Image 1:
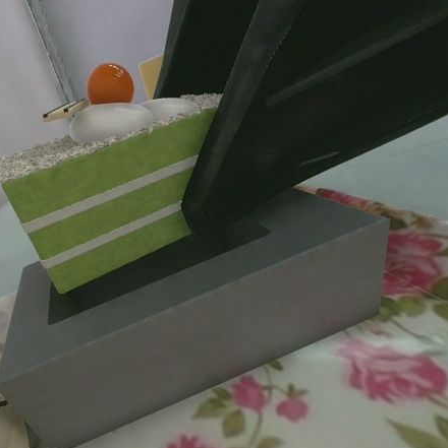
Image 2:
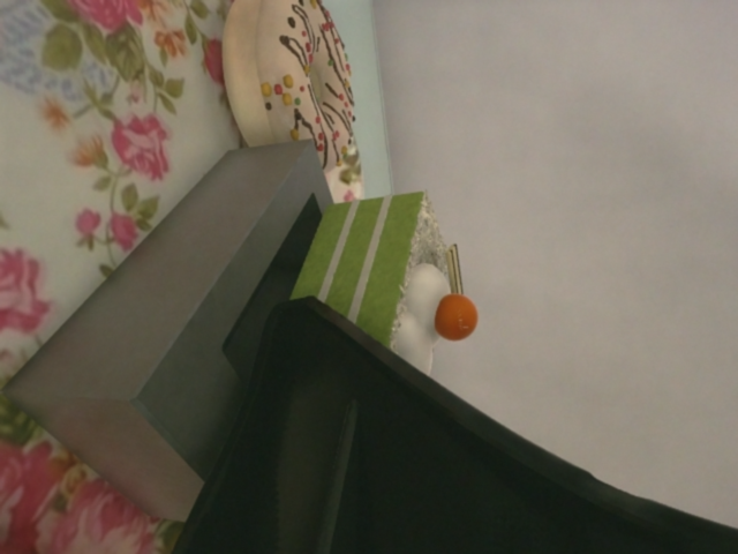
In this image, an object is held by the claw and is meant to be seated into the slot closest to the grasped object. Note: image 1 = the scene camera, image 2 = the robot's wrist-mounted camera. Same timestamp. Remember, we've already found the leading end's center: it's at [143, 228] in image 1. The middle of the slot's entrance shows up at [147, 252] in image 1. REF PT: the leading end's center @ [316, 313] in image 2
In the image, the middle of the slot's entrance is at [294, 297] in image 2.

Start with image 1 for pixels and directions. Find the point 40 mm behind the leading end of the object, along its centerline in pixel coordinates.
[108, 93]
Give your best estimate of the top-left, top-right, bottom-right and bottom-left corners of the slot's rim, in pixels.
[51, 268], [218, 200], [274, 232], [47, 326]
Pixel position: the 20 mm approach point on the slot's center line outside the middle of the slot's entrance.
[127, 195]
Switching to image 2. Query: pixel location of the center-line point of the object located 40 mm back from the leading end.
[452, 312]
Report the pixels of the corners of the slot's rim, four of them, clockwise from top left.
[313, 190], [340, 265], [271, 428], [219, 349]
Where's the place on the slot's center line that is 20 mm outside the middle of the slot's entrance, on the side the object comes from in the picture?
[359, 296]
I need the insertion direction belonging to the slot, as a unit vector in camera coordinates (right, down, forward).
[-0.95, 0.03, 0.33]
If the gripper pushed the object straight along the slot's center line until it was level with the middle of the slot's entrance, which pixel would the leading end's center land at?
[298, 313]
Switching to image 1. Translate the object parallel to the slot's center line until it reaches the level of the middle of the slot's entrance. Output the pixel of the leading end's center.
[148, 244]
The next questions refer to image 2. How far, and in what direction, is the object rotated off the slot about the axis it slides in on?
10 degrees counterclockwise
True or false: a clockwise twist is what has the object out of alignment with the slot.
False
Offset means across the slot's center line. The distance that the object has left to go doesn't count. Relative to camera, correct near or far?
Near
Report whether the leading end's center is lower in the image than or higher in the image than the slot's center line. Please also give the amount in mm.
lower, 4.8 mm
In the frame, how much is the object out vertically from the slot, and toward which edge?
4.8 mm, toward the bottom edge
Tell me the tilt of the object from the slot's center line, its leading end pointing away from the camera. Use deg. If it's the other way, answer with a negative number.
5
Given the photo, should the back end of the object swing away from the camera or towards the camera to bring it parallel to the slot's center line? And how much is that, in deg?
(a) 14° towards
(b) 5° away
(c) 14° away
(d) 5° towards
b
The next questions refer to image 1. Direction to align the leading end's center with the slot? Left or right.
left
